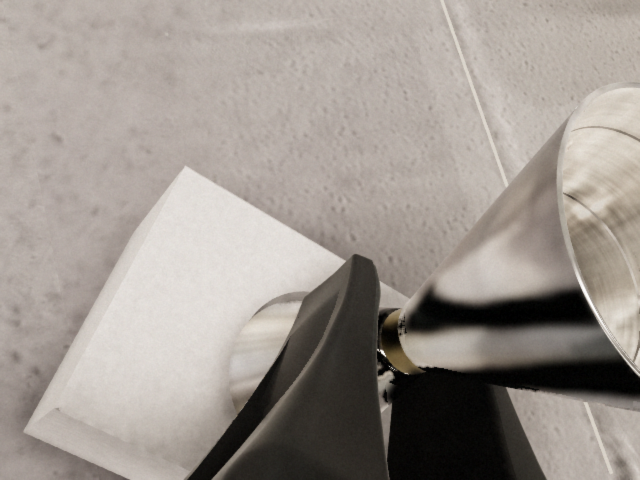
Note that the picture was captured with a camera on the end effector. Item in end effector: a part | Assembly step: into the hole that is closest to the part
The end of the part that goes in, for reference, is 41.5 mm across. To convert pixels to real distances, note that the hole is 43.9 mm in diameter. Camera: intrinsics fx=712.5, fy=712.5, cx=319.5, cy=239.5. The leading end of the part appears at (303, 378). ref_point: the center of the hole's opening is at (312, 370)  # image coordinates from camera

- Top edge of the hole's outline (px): (286, 293)
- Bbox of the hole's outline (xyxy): [236, 291, 382, 456]
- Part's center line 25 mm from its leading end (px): (351, 361)
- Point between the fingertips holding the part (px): (395, 302)
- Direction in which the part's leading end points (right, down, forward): [-0.47, 0.32, 0.83]
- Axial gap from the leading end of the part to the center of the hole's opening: 1.9 mm
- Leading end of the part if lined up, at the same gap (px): (315, 369)
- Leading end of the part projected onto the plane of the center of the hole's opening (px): (299, 379)
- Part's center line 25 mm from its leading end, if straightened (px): (351, 361)

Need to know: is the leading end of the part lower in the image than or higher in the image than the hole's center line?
Lower

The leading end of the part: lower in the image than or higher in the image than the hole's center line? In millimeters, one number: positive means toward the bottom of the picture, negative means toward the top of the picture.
1.0

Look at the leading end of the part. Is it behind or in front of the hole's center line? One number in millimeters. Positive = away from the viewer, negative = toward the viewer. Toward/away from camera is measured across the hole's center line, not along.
-4.4

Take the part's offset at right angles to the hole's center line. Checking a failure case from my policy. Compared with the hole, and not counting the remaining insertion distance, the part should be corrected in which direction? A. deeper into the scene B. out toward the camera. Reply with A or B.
A

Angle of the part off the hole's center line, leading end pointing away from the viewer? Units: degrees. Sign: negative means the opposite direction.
0
